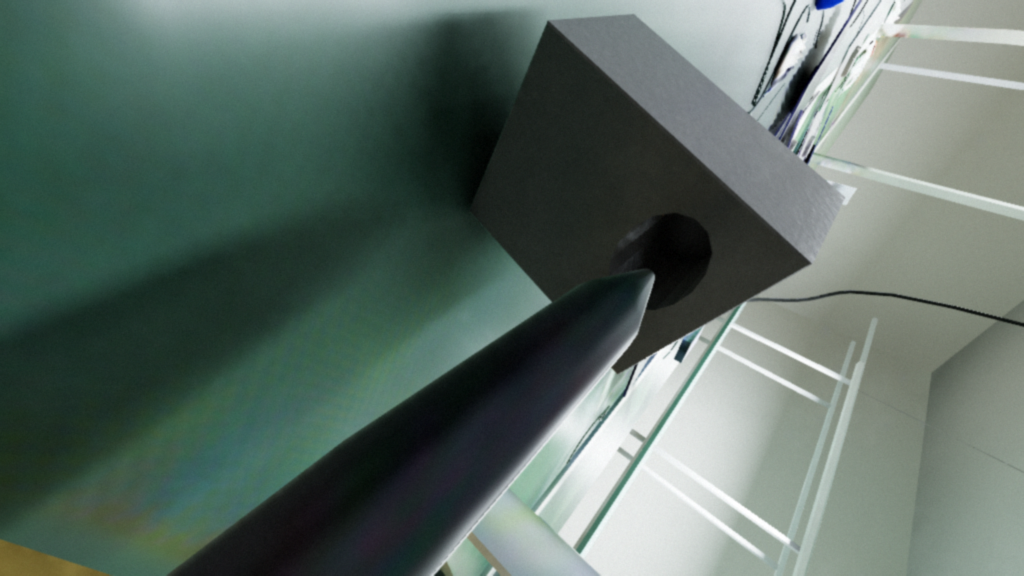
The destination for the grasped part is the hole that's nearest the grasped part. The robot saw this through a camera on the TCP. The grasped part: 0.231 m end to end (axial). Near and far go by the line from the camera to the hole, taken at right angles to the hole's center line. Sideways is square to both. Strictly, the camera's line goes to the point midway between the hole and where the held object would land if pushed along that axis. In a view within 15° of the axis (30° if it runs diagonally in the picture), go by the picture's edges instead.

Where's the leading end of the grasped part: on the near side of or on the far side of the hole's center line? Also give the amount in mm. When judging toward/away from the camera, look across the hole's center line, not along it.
Near side, 4.5 mm
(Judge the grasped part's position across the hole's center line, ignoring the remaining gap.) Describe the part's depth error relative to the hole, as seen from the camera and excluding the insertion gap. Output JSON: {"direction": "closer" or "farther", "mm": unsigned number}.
{"direction": "closer", "mm": 4.5}
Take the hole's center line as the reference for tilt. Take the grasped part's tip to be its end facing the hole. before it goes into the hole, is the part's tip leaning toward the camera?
yes
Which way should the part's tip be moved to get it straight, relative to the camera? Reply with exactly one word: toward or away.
away
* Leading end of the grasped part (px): [644, 278]
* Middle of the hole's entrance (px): [654, 265]
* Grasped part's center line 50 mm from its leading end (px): [510, 397]
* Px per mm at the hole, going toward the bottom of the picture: 3.4
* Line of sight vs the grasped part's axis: 49°
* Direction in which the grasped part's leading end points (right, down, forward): [0.73, -0.53, 0.43]
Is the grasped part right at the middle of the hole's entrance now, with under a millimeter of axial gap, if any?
No
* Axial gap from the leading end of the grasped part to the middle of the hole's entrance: 13.1 mm
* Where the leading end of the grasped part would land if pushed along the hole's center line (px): [665, 258]
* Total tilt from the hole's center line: 11°
